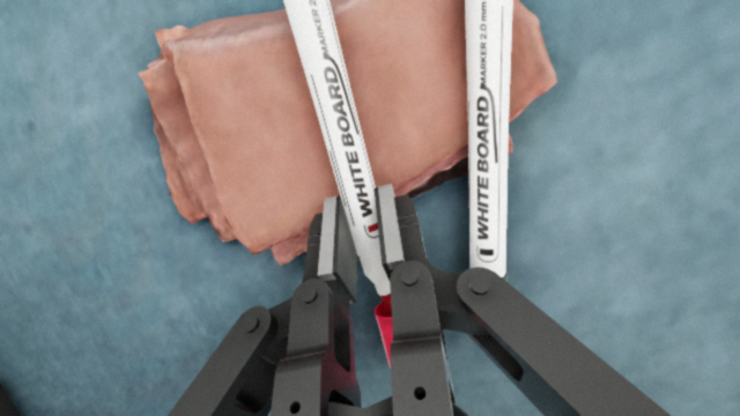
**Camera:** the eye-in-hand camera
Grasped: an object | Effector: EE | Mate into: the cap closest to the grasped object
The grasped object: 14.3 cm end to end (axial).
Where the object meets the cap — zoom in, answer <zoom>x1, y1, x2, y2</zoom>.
<zoom>320, 240, 440, 360</zoom>
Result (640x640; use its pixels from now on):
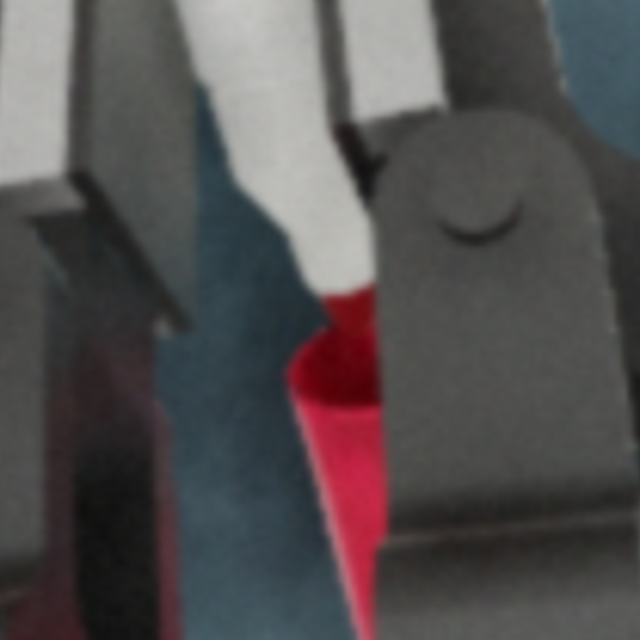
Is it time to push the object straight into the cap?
Yes. It's lined up and straight, so slide it straight in.
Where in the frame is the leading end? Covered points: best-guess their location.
(360, 333)
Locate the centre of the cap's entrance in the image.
(371, 359)
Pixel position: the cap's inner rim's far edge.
(359, 318)
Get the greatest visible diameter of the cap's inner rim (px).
155 px
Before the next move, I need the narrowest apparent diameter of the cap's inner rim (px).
89 px
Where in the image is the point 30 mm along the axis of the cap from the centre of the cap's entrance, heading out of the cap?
(279, 39)
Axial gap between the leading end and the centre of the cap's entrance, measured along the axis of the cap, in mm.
4 mm
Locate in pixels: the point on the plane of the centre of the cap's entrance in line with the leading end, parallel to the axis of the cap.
(371, 372)
